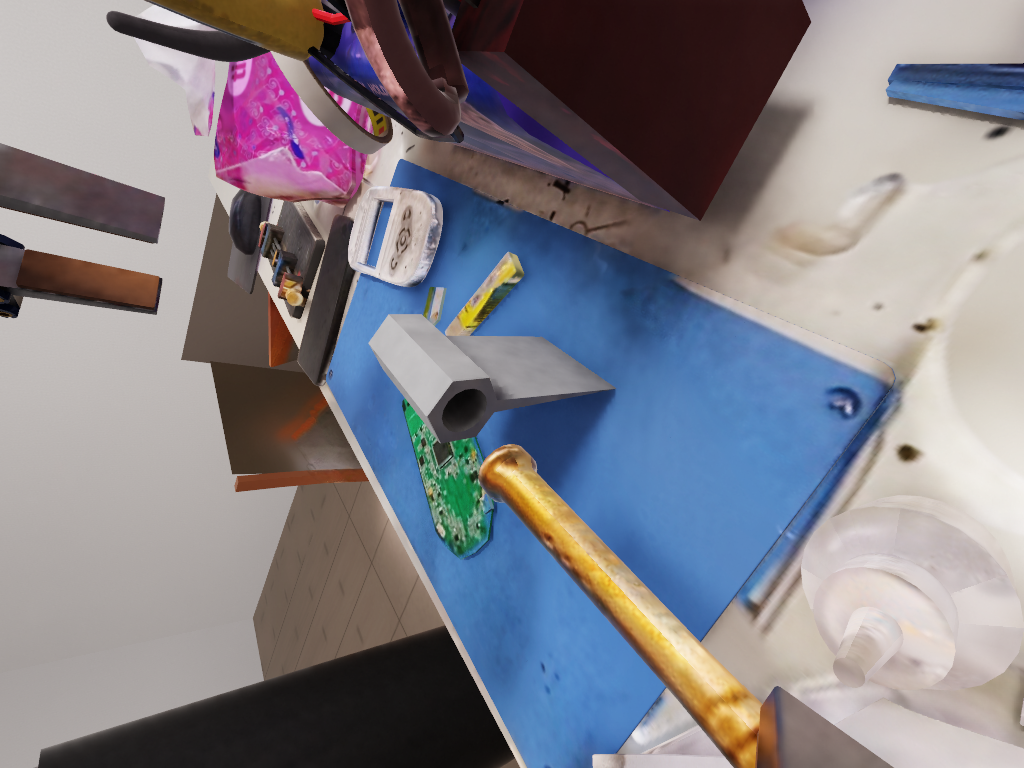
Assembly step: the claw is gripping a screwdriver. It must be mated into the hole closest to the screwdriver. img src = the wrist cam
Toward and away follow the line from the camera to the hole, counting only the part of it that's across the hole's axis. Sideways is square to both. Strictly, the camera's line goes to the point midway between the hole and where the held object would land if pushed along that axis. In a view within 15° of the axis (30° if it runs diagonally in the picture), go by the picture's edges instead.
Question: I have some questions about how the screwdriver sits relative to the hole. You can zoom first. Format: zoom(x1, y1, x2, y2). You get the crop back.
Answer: zoom(370, 340, 680, 650)
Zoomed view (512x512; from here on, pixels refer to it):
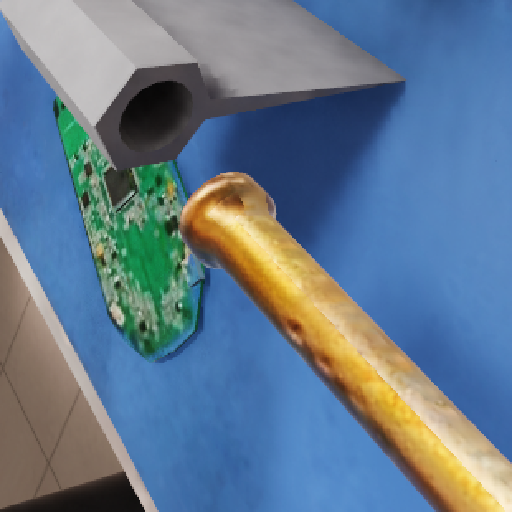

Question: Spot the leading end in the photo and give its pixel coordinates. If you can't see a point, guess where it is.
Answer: [215, 207]

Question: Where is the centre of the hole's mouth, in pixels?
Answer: [157, 117]

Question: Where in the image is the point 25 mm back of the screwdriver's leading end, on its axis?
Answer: [307, 307]

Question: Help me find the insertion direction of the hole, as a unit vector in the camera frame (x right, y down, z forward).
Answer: [-0.55, -0.49, 0.68]

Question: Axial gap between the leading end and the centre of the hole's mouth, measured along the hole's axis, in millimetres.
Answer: 24 mm

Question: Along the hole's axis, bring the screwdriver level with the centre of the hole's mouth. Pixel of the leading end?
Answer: [146, 127]

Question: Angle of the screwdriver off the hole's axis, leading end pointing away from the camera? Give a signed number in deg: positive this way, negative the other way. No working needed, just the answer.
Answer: 5.6

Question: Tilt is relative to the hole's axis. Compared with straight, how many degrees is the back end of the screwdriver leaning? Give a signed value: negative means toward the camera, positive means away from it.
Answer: -5.6°
